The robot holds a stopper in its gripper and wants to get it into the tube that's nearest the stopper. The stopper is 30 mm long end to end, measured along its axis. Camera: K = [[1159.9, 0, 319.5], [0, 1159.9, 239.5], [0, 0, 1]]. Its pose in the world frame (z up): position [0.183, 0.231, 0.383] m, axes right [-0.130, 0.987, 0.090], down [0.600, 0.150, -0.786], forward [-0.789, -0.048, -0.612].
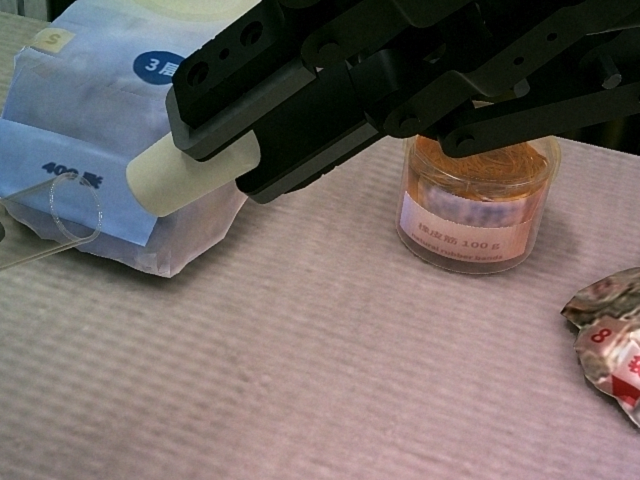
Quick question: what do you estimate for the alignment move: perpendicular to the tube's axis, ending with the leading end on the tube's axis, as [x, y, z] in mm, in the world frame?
[-13.1, 4.0, -2.5]

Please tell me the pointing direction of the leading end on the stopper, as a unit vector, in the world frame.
[0.09, -0.74, -0.66]

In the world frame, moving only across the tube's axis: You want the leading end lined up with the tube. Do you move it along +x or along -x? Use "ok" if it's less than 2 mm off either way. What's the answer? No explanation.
-x

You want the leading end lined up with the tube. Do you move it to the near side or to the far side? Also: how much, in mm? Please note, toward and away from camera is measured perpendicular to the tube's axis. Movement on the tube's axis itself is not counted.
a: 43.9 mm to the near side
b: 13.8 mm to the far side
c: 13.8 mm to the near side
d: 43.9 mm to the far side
b

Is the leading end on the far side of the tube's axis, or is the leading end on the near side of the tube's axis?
near side

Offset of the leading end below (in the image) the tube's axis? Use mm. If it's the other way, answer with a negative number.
2.0

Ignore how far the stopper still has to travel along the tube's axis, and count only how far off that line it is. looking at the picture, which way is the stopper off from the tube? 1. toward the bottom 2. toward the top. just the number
1

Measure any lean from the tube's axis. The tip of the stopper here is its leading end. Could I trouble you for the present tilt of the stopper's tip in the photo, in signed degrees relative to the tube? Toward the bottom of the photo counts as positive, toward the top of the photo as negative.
+11°

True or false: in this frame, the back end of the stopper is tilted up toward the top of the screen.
True

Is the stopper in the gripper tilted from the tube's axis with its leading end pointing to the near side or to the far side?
near side

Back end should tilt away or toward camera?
toward

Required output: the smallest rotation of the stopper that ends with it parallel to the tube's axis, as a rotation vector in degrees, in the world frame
[-6, 8, -10]

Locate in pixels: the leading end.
[145, 190]

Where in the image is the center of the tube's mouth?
[78, 207]

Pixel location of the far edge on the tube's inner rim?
[97, 200]

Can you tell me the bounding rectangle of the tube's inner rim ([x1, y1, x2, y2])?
[54, 176, 100, 237]

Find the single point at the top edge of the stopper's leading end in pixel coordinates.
[129, 162]

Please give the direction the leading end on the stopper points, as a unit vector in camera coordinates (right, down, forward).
[-0.81, 0.46, 0.37]

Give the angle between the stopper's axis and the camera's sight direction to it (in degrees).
62

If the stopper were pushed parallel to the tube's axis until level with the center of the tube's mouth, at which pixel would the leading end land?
[48, 225]
